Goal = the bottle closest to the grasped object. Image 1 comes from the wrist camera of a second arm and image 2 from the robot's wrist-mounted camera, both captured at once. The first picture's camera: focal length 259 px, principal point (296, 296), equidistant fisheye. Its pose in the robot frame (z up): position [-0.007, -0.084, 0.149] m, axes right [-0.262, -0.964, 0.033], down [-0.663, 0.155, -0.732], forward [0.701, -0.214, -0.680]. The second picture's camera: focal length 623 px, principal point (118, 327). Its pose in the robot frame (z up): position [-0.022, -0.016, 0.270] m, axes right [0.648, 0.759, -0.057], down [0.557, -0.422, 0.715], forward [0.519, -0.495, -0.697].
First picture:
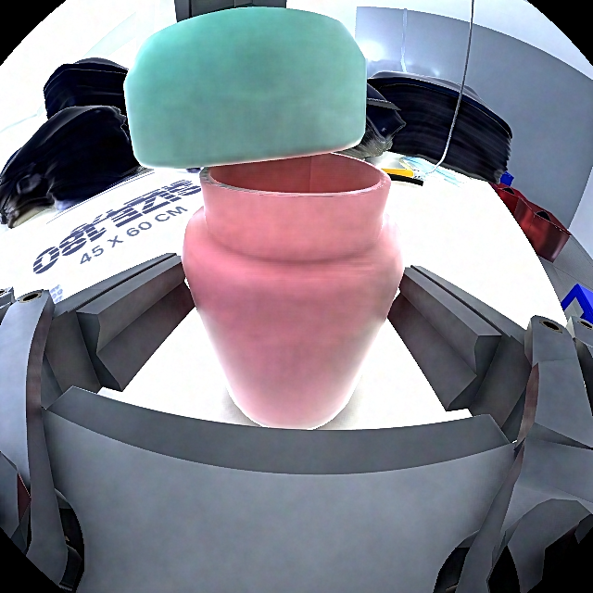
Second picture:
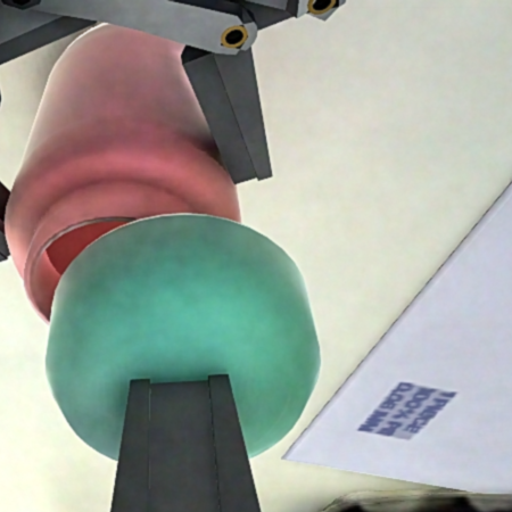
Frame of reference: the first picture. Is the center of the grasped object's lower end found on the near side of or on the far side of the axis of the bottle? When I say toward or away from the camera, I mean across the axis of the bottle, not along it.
far side
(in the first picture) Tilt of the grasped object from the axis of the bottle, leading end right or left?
right
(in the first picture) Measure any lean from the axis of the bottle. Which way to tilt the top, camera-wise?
Away from the camera.
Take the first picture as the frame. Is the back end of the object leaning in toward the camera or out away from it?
toward
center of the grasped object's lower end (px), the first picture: (247, 135)
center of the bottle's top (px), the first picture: (295, 164)
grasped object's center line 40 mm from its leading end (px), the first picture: (240, 21)
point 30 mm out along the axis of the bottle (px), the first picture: (298, 67)
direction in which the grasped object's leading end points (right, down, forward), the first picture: [0.01, 0.69, 0.72]
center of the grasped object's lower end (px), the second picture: (177, 314)
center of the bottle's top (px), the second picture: (117, 288)
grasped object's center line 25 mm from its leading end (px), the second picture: (180, 375)
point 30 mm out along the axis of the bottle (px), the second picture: (110, 363)
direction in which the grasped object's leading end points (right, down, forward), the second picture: [0.05, -0.67, 0.74]
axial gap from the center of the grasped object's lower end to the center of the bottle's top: 8 mm
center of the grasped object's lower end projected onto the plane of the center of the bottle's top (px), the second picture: (177, 295)
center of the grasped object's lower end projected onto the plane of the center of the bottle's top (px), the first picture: (248, 157)
